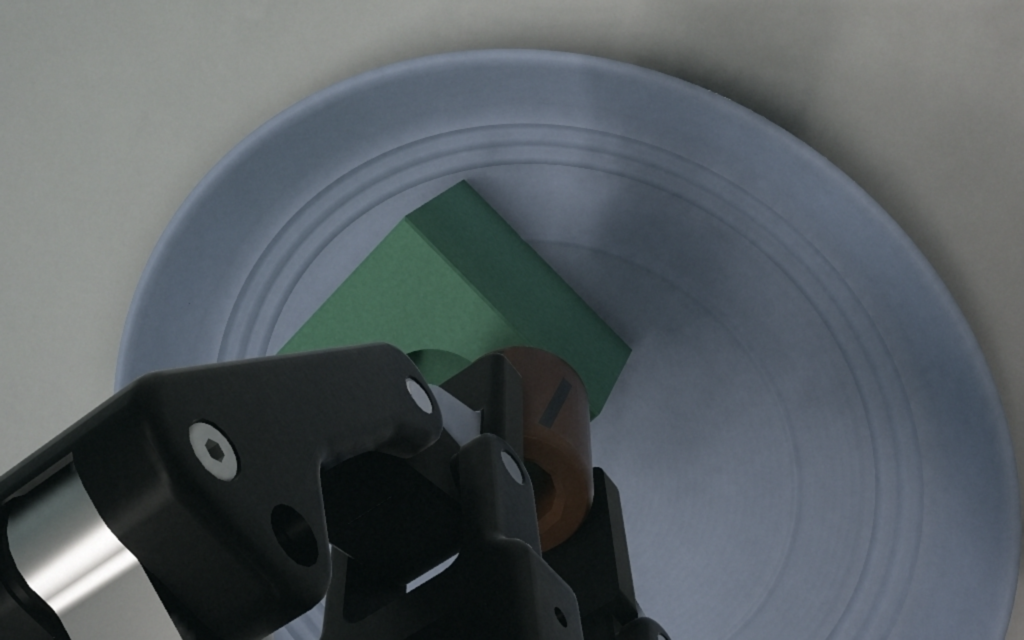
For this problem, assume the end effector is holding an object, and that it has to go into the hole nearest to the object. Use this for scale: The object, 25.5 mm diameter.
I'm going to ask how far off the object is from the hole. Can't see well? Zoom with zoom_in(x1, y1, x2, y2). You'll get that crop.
zoom_in(290, 100, 830, 640)
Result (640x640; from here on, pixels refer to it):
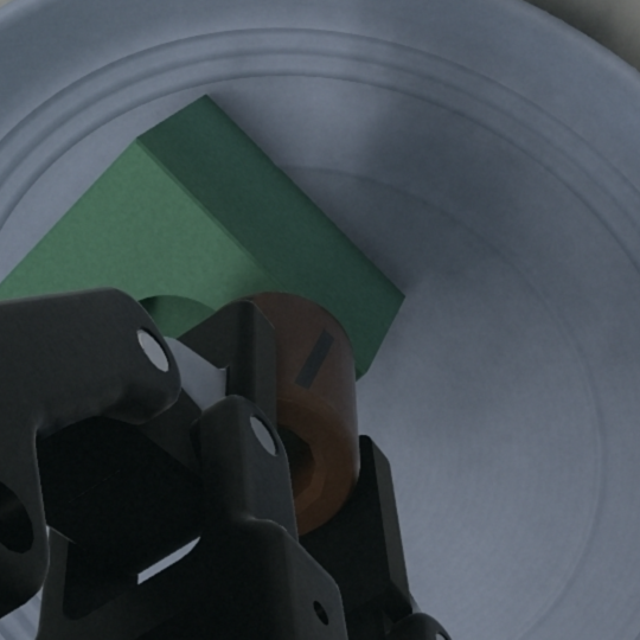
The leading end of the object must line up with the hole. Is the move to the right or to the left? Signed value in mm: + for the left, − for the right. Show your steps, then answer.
Leading end at (273, 357), hole at (176, 372)
Gap along the axis ≈ 5.2 mm
Pushed straight in, it lands at (281, 345)
Its miss has a component of 106.9 px to the right
Scale that way ≈ 5.82 px/mm
Offset = 106.9 / 5.82 = 18.4 mm
=> 18.4
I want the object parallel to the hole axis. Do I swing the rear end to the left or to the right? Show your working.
Leading end at (273, 357)
10 mm back along its center line: (271, 390)
If it were straight, that would be at (256, 382)
The difference has a component of 14.8 px to the right
At about 6.37 px/mm, that's 14.8 / 6.37 = 2.3 mm
Its rear end leans asin(2.3 / 10) = 13° that way, so its leading end points to the left
=> left
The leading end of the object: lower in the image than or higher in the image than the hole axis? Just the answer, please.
higher
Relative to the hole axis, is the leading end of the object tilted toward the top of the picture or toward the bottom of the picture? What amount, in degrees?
7° up
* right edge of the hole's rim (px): (255, 381)
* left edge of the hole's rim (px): (99, 364)
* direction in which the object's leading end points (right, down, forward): [0.03, -0.43, 0.90]
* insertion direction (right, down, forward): [0.27, -0.31, 0.91]
